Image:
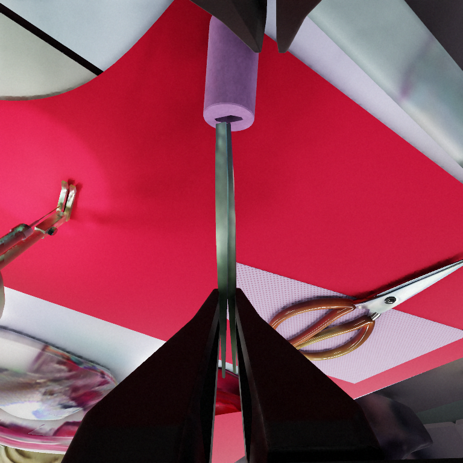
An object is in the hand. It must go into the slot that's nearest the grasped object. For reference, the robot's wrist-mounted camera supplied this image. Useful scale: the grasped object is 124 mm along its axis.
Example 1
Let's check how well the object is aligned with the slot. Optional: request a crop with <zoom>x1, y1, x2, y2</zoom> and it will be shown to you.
<zoom>180, 90, 280, 190</zoom>
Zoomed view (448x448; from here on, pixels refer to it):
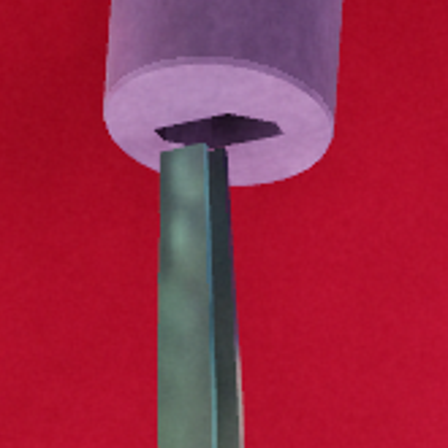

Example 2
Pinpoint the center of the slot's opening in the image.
(218, 131)

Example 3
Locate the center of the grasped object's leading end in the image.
(193, 148)

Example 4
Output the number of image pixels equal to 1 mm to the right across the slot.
10.0

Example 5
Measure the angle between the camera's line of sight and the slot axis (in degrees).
62

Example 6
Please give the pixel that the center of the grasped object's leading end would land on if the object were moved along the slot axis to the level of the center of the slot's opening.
(194, 129)

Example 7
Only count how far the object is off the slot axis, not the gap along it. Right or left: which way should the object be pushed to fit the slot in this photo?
It should be pushed to the right.

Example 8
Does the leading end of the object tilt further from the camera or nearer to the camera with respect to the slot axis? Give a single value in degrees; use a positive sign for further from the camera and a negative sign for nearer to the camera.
-6

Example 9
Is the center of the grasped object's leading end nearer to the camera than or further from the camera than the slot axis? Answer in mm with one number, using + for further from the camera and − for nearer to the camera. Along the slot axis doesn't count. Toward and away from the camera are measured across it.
0.0
